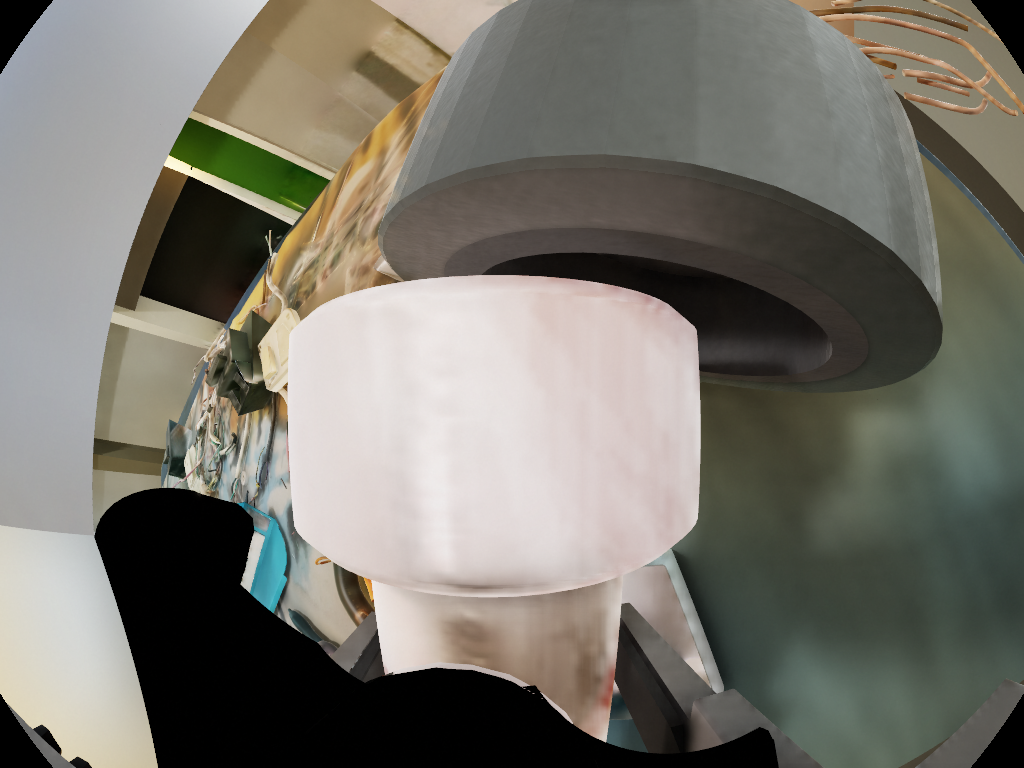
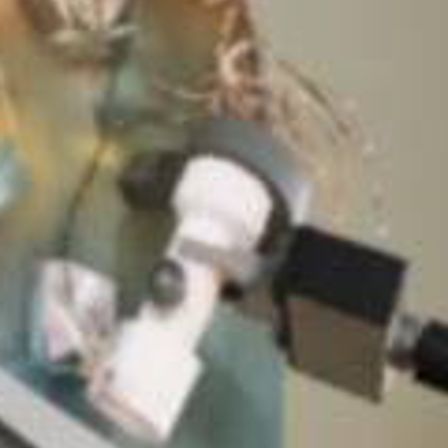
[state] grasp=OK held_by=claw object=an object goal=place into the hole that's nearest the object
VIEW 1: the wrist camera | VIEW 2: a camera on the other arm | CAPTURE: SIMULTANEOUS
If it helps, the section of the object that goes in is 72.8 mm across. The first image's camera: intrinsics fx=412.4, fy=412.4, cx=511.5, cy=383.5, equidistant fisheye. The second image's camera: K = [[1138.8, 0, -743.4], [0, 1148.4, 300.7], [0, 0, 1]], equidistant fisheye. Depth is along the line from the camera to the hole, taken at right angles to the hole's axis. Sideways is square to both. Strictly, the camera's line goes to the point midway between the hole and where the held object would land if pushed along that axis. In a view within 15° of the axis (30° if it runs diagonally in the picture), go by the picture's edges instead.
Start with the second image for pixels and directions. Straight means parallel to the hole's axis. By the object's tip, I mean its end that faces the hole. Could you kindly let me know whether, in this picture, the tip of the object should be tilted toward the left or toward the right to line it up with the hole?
The tip should be tilted toward the right.

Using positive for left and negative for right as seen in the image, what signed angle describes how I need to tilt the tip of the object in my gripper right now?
-5°

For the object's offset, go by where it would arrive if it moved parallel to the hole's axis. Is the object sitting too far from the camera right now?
No

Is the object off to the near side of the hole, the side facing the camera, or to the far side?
near

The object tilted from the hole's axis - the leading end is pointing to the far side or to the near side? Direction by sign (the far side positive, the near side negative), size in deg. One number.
-13

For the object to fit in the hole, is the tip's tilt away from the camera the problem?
No
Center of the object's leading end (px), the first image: [493, 330]
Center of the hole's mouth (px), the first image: [652, 332]
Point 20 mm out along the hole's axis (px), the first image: [632, 427]
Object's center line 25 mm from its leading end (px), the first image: [494, 465]
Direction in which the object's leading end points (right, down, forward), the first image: [-0.01, -1.00, 0.05]
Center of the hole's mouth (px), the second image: [230, 203]
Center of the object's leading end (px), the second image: [229, 184]
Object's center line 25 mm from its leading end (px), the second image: [218, 213]
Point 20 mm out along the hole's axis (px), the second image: [220, 222]
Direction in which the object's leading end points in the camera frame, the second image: [0.52, -0.85, -0.10]
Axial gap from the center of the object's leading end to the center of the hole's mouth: 8.5 mm
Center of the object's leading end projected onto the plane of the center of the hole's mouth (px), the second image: [234, 176]
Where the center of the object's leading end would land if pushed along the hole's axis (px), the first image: [503, 287]
